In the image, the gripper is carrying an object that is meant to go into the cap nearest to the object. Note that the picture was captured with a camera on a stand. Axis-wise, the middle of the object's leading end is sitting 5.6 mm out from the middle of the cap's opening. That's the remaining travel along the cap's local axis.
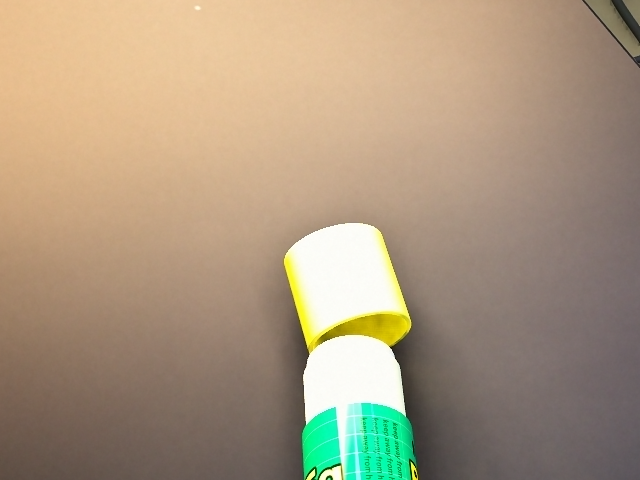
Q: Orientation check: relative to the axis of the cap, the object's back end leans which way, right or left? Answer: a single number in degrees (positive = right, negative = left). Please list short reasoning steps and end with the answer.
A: Leading end at (350, 361)
30 mm back along its center line: (358, 451)
If it were straight, that would be at (380, 459)
The difference has a component of 18.4 px left
At about 3.74 px/mm, that's 18.4 / 3.74 = 4.9 mm
Its back end leans asin(4.9 / 30) = 9° that way, so its leading end points right
Answer: -9
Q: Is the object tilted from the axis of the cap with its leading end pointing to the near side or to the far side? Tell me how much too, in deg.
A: 15° to the far side
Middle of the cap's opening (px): (360, 338)
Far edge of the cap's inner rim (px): (365, 356)
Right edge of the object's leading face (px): (394, 353)
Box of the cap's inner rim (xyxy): [313, 314, 406, 361]
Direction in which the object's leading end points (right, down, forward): [-0.05, -0.74, 0.67]
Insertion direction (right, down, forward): [-0.26, -0.85, 0.47]
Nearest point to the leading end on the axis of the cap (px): (365, 355)
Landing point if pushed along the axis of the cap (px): (345, 343)
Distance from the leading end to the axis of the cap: 4.4 mm
